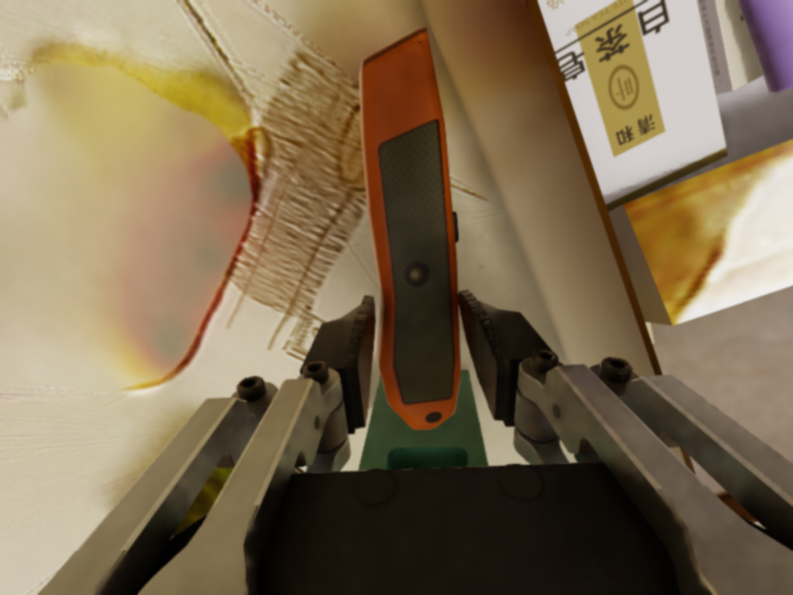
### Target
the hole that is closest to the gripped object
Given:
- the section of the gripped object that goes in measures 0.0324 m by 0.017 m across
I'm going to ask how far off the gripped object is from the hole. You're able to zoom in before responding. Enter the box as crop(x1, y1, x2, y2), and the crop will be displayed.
crop(180, 60, 670, 550)
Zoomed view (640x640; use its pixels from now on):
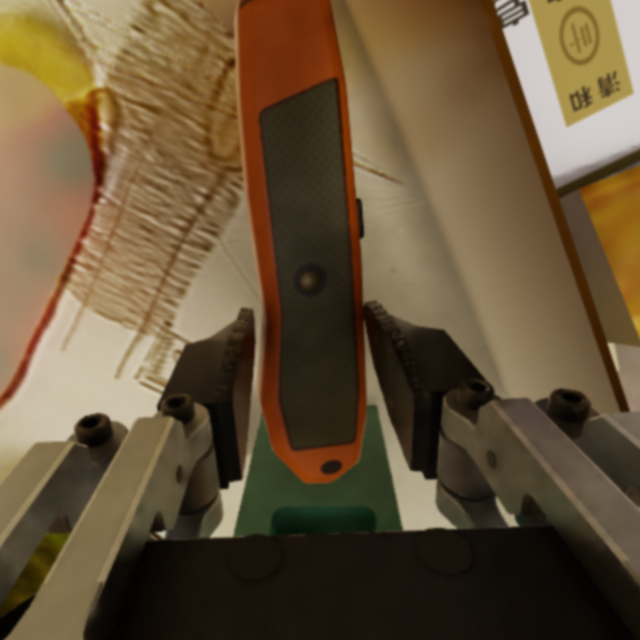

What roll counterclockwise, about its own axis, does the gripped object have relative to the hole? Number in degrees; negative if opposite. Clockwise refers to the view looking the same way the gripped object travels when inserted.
15

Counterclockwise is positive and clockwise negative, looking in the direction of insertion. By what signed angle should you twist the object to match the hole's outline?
-15°

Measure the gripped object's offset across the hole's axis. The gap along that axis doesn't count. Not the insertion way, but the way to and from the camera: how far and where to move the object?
5.8 mm closer to the camera

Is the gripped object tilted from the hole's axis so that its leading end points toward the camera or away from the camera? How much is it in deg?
toward, 2°

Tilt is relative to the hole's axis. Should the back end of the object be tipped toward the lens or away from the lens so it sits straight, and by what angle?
Toward the lens, 2°

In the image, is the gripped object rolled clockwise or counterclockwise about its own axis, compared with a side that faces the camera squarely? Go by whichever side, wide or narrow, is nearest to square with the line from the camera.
counterclockwise

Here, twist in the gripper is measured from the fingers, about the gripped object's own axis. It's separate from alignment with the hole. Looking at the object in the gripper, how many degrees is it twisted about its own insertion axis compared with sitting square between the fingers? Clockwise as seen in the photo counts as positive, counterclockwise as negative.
-10°

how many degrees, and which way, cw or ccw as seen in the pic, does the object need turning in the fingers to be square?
10° cw

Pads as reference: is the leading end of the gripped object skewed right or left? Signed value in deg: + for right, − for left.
2
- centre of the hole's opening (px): (323, 530)
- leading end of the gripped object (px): (319, 472)
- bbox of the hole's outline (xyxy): [268, 506, 379, 558]
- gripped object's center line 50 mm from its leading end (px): (308, 336)
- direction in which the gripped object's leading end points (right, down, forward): [0.10, 0.95, 0.29]
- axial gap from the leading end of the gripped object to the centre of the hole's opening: 19.6 mm
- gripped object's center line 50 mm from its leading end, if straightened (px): (309, 338)
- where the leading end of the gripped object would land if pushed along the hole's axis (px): (323, 517)
